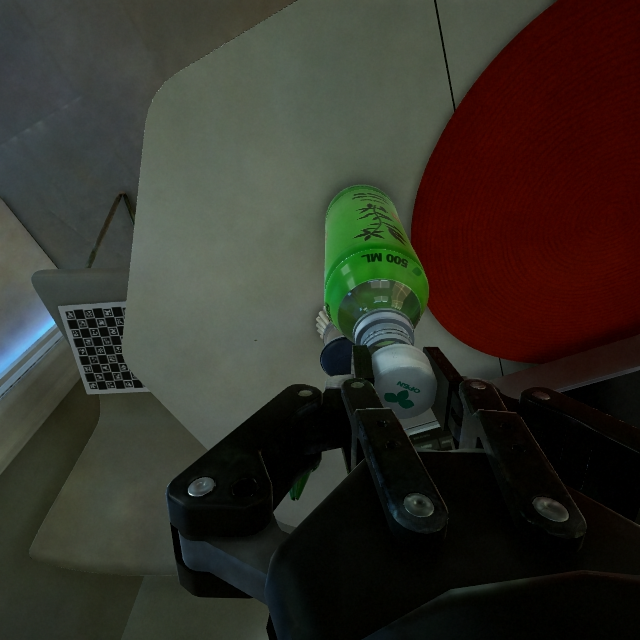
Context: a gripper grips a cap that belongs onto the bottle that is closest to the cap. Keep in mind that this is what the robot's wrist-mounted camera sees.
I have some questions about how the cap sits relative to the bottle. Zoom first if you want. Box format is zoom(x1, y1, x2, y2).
zoom(350, 300, 470, 420)
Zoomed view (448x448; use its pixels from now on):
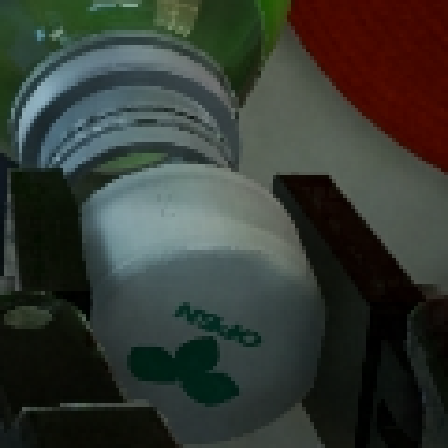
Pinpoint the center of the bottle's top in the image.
[142, 216]
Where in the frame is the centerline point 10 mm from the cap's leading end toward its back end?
[187, 312]
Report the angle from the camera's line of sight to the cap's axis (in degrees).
38
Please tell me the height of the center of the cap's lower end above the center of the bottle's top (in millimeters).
12.5
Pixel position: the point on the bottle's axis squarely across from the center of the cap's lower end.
[155, 283]
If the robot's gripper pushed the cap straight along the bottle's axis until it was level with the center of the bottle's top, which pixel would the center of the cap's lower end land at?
[159, 194]
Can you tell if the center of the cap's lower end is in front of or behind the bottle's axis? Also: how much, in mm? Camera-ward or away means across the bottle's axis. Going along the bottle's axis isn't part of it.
3.2 mm in front
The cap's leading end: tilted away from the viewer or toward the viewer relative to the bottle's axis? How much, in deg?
6° away
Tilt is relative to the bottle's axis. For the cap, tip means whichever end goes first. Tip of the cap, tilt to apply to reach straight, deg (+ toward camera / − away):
6°
